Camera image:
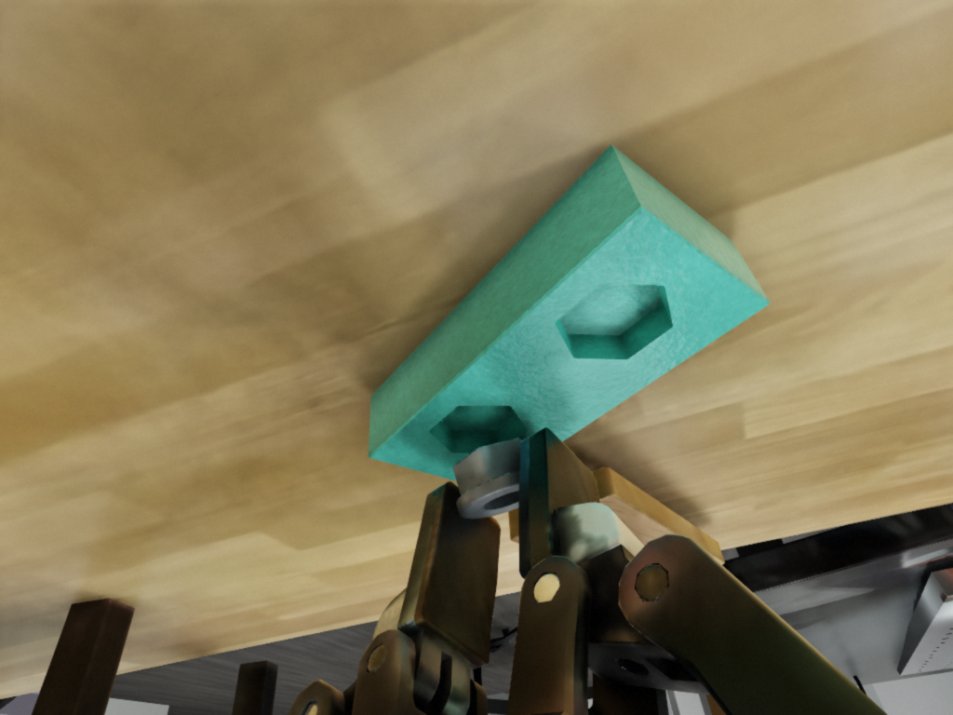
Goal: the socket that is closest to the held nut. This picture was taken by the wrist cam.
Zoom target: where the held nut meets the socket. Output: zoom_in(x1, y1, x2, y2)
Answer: zoom_in(370, 350, 580, 560)
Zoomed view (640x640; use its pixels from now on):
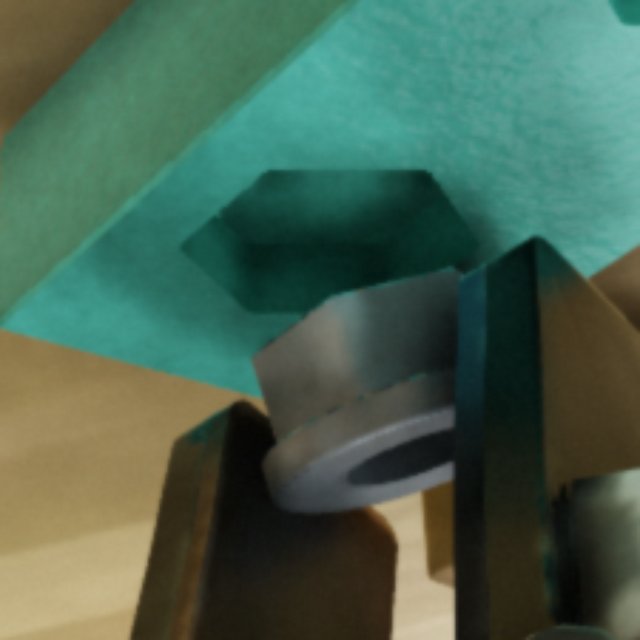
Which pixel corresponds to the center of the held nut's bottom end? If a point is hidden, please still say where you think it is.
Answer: (371, 324)
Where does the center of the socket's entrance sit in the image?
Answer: (332, 246)
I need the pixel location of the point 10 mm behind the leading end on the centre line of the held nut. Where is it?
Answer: (410, 437)
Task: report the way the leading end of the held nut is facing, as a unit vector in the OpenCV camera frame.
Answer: [-0.30, -0.83, 0.48]
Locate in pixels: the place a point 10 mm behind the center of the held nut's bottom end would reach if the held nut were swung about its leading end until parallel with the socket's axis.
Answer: (384, 435)
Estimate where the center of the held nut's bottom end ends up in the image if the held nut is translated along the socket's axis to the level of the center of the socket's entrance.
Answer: (366, 278)
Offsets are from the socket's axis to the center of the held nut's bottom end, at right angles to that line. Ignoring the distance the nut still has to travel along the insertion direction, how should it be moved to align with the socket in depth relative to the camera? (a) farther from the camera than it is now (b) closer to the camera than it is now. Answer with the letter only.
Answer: b
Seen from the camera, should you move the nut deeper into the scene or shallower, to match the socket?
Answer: Shallower
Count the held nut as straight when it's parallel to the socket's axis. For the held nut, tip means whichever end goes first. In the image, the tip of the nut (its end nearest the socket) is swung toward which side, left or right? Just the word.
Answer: left
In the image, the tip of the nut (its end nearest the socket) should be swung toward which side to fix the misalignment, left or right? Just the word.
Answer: right
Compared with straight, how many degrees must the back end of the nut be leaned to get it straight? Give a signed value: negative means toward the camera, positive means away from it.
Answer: -11°
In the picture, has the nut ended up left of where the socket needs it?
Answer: No
